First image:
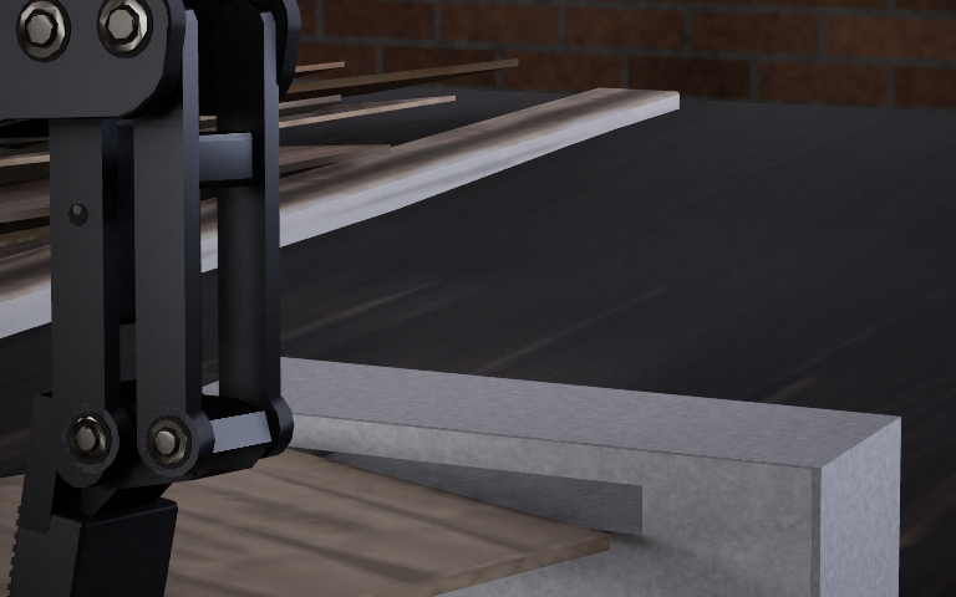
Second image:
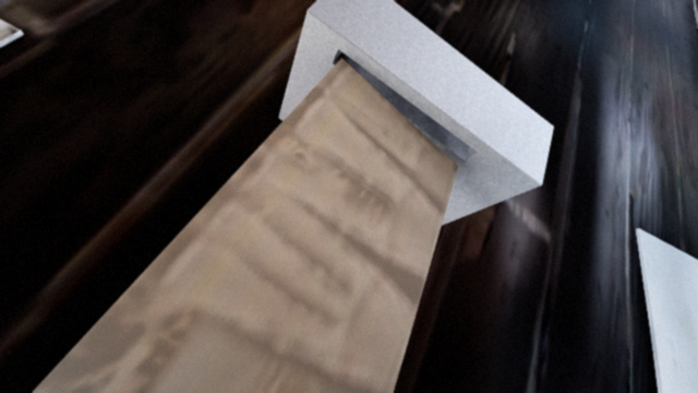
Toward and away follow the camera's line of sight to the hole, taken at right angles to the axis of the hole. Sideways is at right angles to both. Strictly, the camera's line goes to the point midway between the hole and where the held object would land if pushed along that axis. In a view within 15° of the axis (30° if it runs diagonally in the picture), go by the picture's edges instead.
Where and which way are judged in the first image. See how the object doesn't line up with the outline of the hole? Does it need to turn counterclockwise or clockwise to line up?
counterclockwise

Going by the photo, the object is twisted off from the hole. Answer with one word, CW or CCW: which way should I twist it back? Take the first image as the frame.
CCW

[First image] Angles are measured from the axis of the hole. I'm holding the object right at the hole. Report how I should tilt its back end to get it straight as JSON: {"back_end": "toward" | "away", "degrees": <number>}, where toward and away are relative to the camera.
{"back_end": "away", "degrees": 3.7}

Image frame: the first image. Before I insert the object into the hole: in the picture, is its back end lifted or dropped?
Lifted
